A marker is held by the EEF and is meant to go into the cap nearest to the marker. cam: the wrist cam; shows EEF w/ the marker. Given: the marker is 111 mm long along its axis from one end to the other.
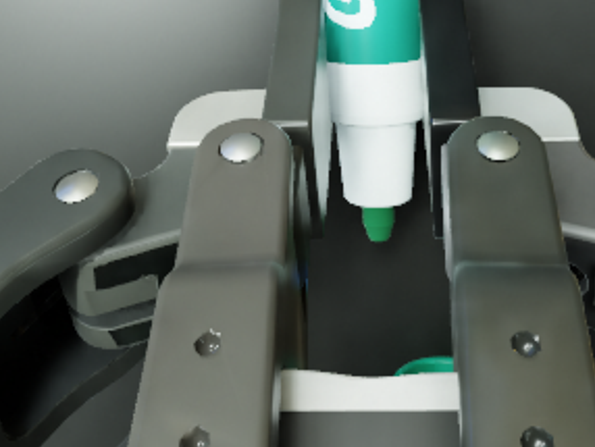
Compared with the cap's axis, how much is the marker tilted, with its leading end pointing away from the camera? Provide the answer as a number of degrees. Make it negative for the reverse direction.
1
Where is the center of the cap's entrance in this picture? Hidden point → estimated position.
(440, 378)
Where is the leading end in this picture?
(379, 239)
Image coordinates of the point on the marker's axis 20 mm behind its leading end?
(375, 120)
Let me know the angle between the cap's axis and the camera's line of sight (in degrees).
63
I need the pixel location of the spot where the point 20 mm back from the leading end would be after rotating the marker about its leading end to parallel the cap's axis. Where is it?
(373, 119)
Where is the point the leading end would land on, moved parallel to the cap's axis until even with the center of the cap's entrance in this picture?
(386, 386)
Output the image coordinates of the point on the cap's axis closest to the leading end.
(433, 232)
